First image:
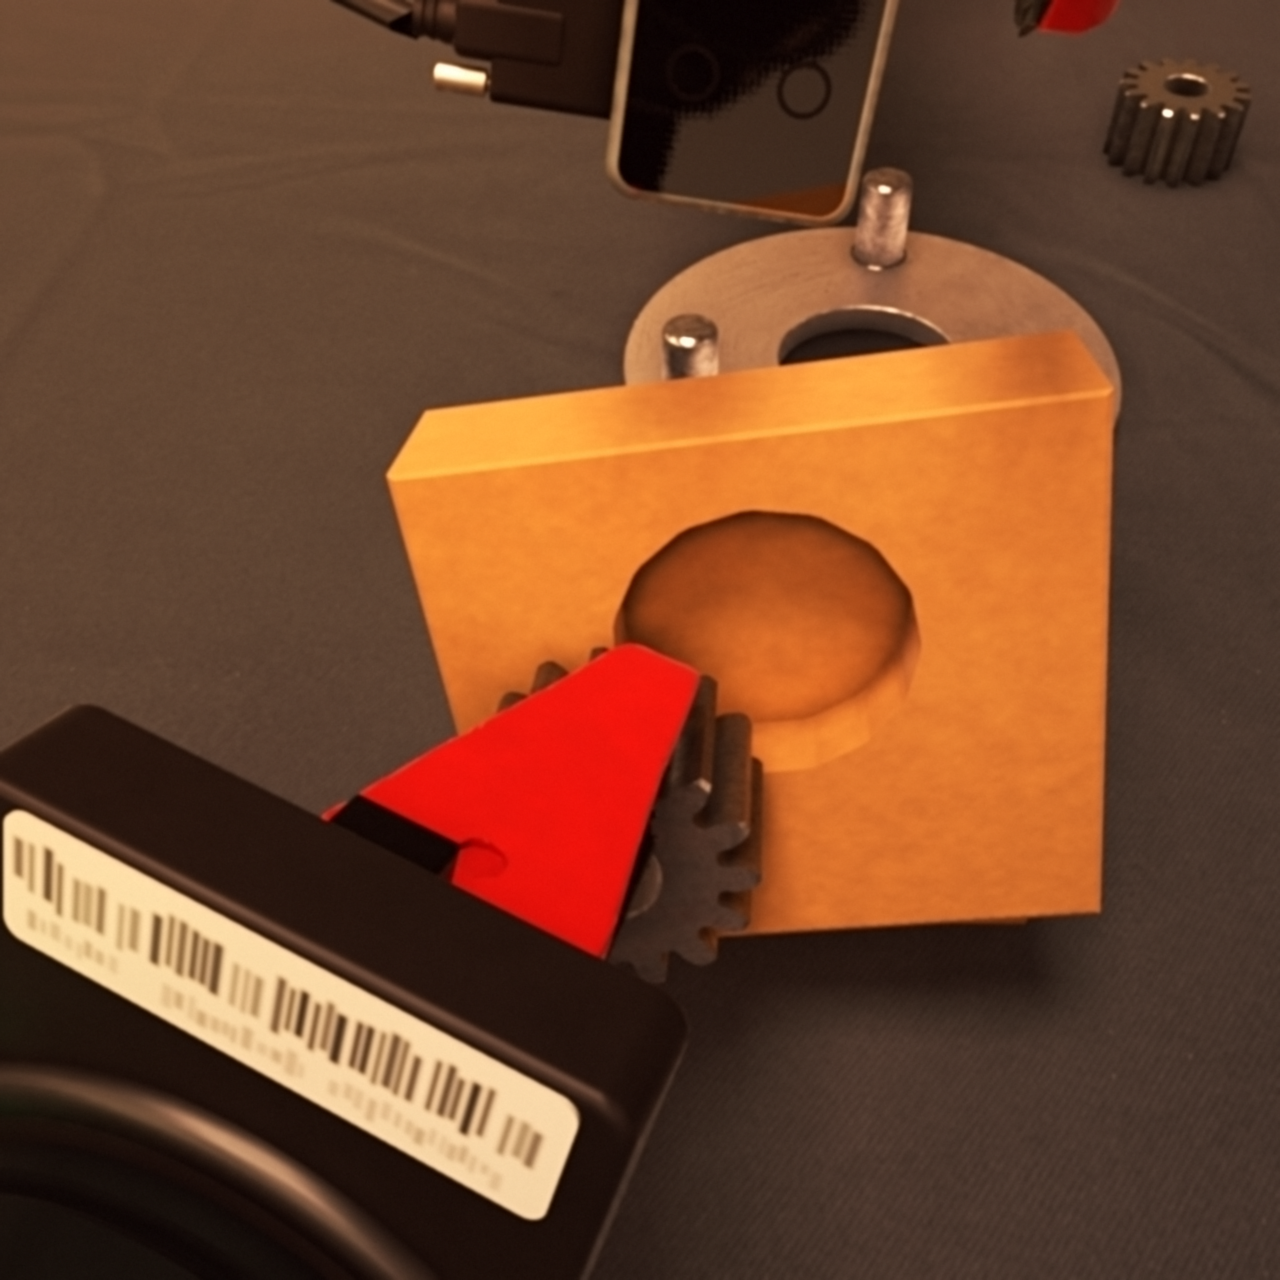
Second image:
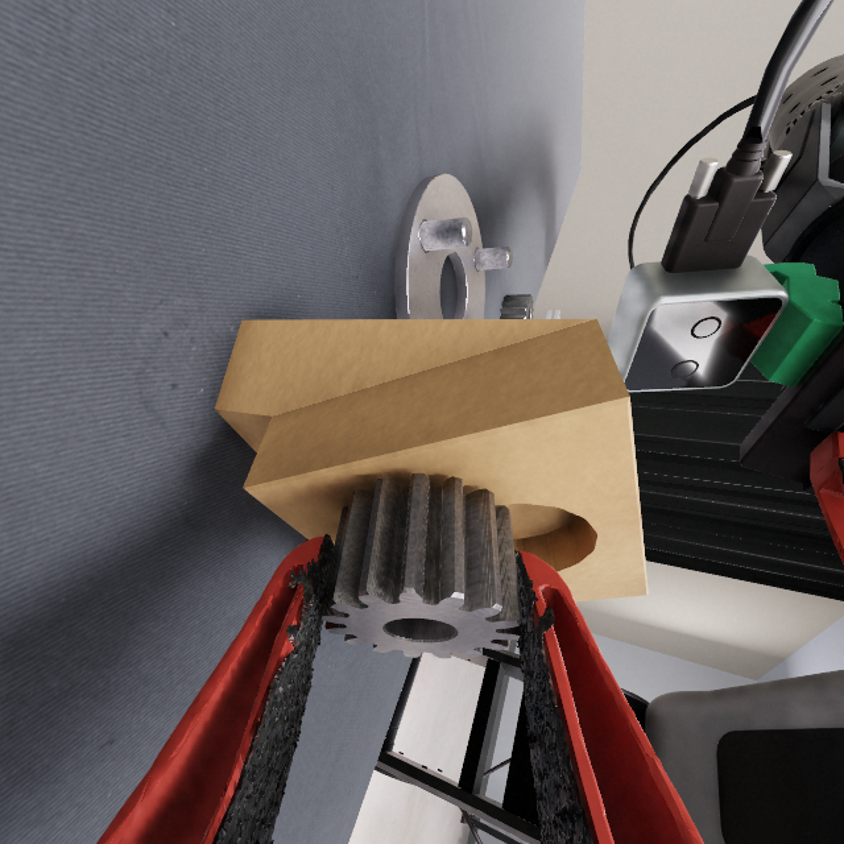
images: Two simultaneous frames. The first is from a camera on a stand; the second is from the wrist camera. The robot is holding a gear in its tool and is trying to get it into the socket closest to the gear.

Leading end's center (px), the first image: [623, 763]
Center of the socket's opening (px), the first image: [765, 649]
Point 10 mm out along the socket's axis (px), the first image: [765, 687]
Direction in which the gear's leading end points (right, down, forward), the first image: [0.09, -0.51, 0.85]
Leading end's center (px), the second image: [426, 521]
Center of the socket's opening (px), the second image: [513, 546]
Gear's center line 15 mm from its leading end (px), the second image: [423, 581]
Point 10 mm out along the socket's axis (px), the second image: [517, 581]
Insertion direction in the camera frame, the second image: [0.05, -0.73, 0.68]
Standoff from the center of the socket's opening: 2.1 mm
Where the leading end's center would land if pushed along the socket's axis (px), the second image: [426, 514]
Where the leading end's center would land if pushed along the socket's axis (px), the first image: [624, 755]

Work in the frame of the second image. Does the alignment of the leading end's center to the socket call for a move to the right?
Yes

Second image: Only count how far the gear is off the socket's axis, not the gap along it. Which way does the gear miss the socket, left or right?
left

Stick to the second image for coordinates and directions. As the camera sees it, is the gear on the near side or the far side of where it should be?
the near side

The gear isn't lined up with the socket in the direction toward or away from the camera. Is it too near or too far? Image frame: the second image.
Too near

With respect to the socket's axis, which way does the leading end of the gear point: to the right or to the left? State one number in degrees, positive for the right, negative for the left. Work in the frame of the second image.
0
